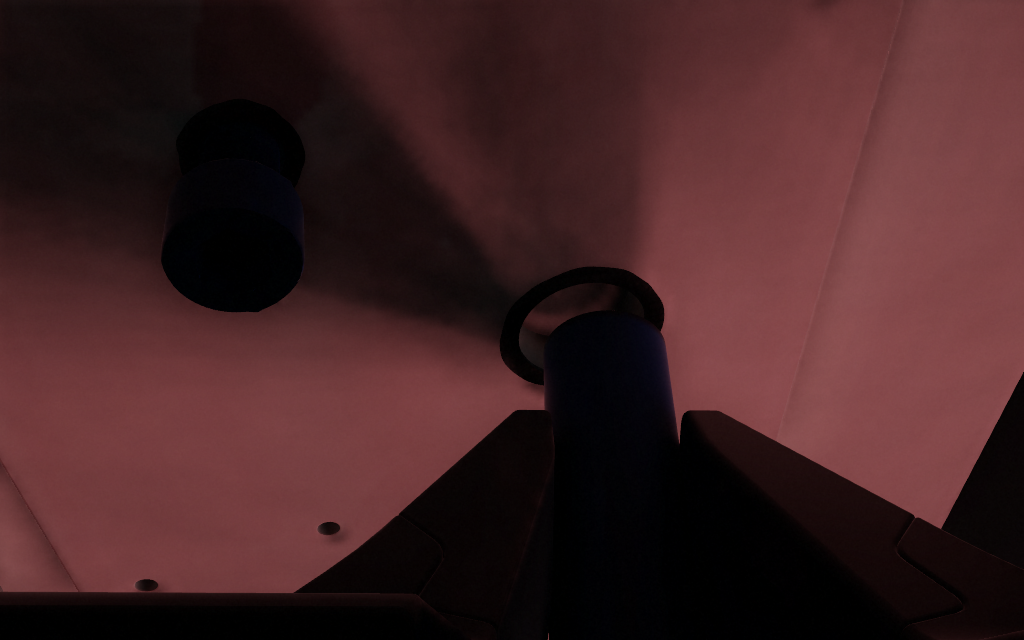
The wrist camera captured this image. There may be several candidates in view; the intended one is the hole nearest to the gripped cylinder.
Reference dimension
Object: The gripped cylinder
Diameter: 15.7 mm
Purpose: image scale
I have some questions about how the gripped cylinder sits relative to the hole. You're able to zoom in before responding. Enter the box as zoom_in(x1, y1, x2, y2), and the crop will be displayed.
zoom_in(260, 110, 790, 640)
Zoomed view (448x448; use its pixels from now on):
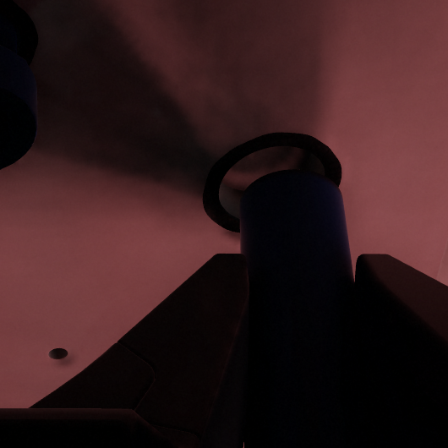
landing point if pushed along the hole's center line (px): [284, 185]
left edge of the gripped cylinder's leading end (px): [241, 211]
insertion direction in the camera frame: [-0.17, -0.68, 0.72]
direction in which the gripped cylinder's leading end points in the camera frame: [0.01, -0.73, 0.69]
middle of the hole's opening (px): [272, 187]
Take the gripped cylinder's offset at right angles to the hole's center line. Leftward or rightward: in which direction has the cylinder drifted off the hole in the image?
Rightward
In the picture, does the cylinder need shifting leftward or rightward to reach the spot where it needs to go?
It needs shifting leftward.
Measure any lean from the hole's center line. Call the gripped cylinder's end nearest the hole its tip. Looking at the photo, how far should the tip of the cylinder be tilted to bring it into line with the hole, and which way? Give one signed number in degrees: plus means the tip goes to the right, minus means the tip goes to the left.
-11°
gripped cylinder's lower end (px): [290, 202]
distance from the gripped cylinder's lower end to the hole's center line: 2.0 mm
